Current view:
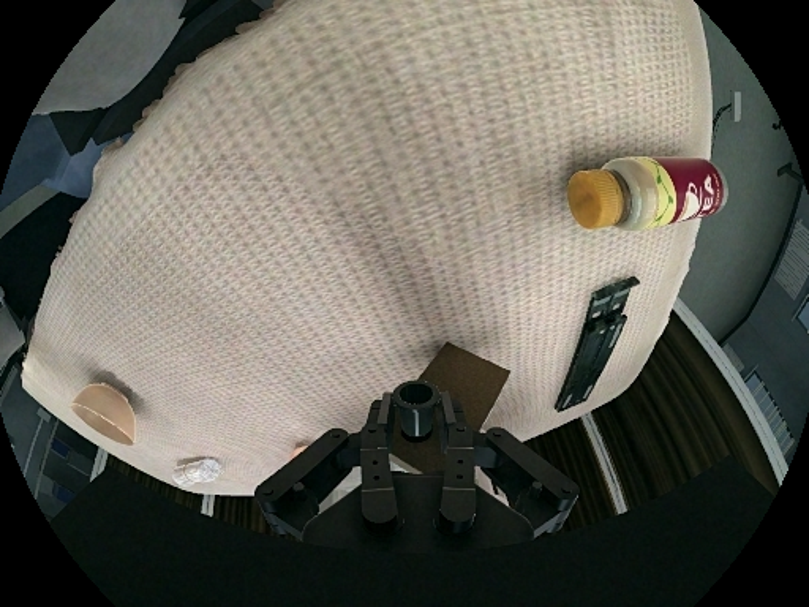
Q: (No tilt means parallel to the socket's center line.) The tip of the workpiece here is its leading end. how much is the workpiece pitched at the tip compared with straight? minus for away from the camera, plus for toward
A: +20.3°

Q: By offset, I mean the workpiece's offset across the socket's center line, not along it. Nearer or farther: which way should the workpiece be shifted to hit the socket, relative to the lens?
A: Farther

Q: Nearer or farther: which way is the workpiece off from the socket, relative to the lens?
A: Nearer
